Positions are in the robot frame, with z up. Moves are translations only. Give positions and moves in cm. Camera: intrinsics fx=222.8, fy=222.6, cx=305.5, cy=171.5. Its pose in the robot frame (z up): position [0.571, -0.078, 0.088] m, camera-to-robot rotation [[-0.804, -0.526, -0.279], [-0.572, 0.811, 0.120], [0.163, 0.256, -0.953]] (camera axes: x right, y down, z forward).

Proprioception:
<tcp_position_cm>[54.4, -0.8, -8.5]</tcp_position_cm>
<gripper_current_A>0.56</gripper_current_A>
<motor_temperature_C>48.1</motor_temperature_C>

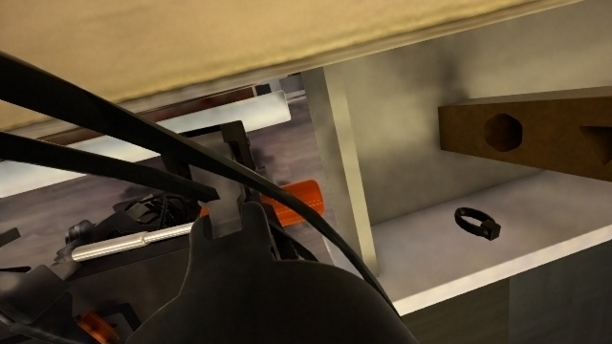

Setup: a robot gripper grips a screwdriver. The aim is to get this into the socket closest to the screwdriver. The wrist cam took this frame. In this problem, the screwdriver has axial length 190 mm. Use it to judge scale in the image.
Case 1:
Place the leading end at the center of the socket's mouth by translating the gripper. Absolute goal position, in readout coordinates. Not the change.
[44.1, -13.6, -9.2]
